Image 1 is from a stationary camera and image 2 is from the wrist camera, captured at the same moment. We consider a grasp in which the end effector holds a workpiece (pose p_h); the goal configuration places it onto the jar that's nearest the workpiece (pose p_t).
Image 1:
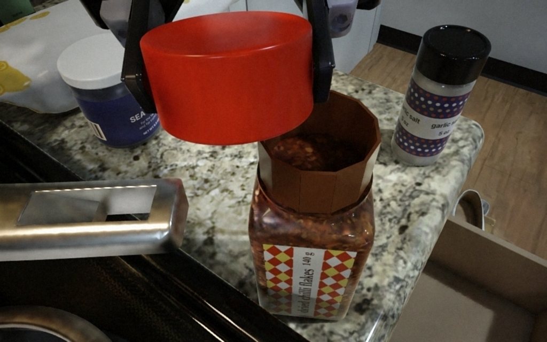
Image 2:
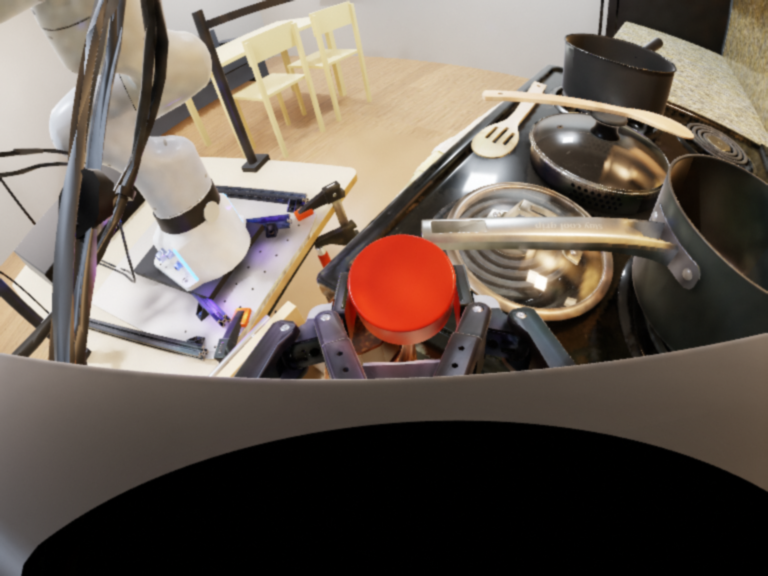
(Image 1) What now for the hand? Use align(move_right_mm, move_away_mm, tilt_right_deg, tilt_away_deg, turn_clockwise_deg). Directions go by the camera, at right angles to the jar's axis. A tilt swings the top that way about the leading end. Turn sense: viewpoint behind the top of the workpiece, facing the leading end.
align(30.7, 3.4, 2, -16, 0)
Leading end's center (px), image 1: (237, 109)
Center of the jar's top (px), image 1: (318, 127)
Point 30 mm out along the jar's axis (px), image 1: (324, 62)
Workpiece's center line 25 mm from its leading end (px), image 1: (227, 39)
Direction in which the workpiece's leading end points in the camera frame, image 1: [0.07, 0.82, 0.57]
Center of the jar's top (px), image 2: (355, 319)
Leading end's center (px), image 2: (404, 299)
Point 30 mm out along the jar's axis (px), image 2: (344, 289)
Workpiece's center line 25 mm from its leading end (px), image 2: (401, 282)
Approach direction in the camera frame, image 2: [0.14, 0.61, 0.78]
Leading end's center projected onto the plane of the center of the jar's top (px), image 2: (406, 312)
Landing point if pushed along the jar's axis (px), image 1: (240, 135)
